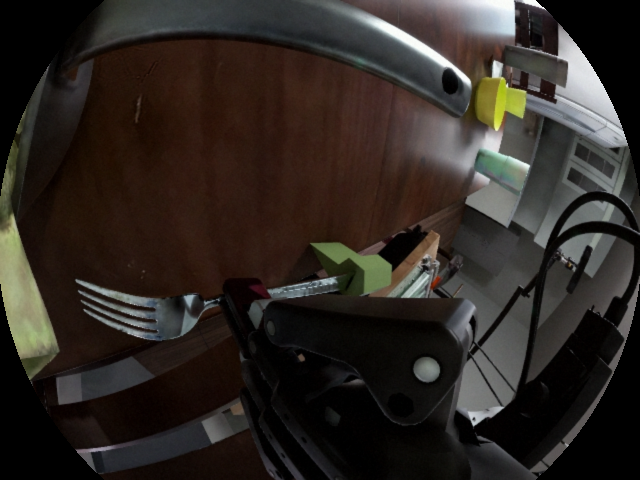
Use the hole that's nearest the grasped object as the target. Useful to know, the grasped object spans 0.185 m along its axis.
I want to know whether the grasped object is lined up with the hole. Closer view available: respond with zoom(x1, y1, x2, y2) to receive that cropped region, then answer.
zoom(280, 230, 380, 330)
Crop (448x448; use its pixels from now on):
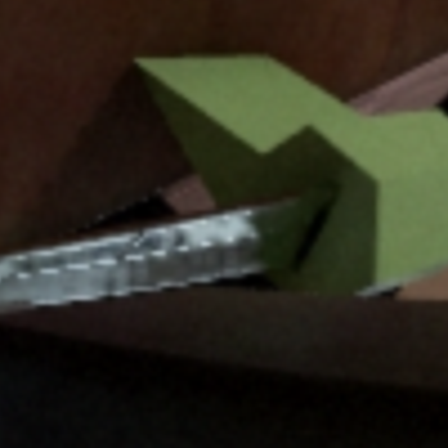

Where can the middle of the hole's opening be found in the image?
(307, 221)

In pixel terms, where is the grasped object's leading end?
(309, 222)

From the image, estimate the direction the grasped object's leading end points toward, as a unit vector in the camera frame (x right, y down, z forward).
[0.67, 0.02, 0.74]

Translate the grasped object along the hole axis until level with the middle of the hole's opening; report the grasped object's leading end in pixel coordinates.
(313, 221)

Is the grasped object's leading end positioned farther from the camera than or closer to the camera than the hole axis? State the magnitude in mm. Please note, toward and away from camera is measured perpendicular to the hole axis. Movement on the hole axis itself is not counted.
2 mm closer

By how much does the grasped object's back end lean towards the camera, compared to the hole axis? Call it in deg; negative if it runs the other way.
5

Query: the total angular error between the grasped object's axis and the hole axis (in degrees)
5
